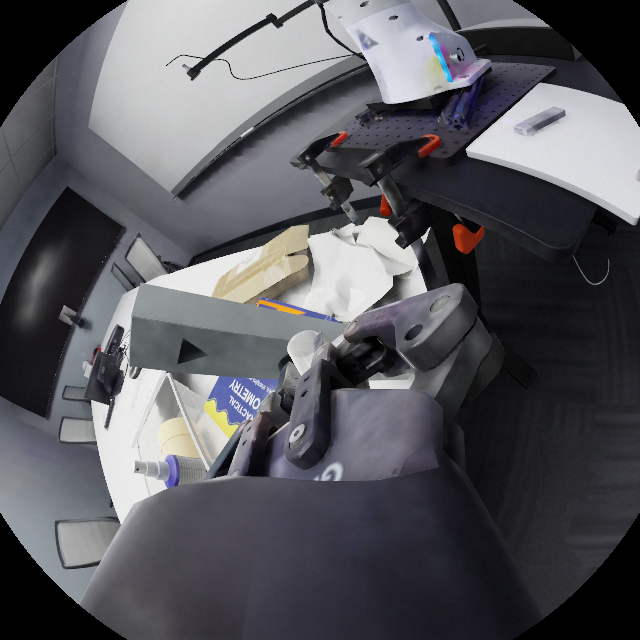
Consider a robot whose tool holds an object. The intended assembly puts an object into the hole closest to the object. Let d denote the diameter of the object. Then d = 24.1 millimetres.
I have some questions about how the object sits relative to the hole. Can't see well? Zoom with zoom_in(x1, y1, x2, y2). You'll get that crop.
zoom_in(240, 290, 370, 420)
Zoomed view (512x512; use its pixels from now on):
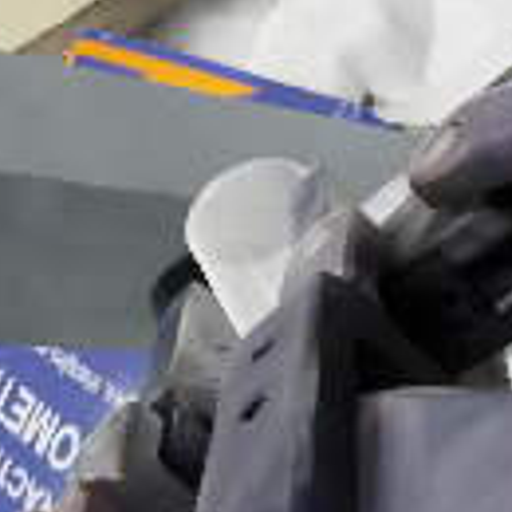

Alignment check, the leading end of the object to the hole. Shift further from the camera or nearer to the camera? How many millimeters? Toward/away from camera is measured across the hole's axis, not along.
18 mm further

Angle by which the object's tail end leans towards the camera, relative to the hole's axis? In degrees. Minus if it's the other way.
4

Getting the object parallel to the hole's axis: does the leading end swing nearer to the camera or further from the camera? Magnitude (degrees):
4° nearer
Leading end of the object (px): (253, 215)
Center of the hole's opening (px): (214, 288)
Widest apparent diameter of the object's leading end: 141 px
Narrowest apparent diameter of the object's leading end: 99 px
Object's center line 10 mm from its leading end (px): (275, 253)
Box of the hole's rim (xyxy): [149, 238, 277, 334]
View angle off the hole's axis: 52°
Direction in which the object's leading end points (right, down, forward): [-0.40, -0.55, 0.74]
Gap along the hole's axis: 4 mm
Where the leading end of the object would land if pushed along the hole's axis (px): (244, 200)
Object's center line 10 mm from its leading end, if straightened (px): (276, 256)
